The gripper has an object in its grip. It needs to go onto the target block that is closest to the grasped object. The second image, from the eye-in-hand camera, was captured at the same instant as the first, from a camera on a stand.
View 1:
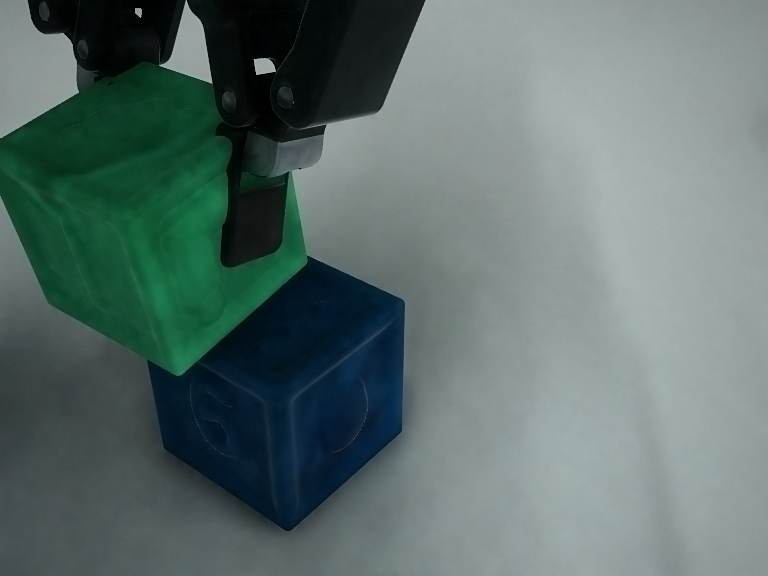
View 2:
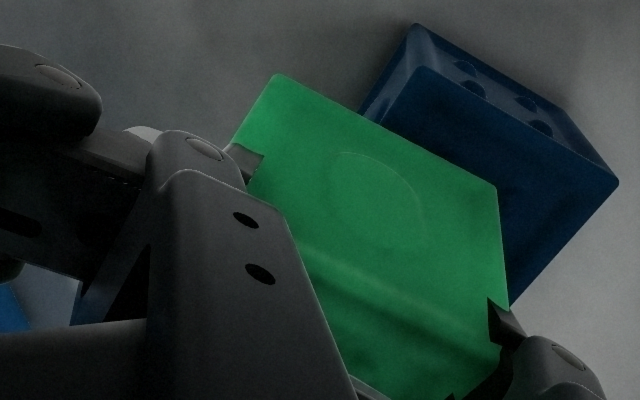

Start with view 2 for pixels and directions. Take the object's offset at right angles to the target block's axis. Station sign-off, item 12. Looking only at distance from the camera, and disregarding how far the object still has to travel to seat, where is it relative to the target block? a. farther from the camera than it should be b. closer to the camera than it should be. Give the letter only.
b

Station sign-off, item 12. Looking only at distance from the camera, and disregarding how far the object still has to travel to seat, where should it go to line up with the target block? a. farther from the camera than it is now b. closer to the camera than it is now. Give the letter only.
a

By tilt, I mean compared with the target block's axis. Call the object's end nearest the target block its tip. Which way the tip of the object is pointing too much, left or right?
It points too much to the right.

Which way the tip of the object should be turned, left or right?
It should be turned to the left.

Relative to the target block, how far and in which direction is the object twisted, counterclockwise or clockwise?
It's twisted 2.2° counterclockwise.

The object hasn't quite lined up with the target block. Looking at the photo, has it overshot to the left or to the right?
It has overshot to the left.

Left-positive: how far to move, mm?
-28 mm

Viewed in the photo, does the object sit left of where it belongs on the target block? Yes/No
Yes

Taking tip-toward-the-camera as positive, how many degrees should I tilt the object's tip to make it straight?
-7.2 degrees

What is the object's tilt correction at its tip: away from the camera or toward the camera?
The tip needs 7.2° away from the camera.

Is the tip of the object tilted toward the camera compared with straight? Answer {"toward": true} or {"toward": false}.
{"toward": true}
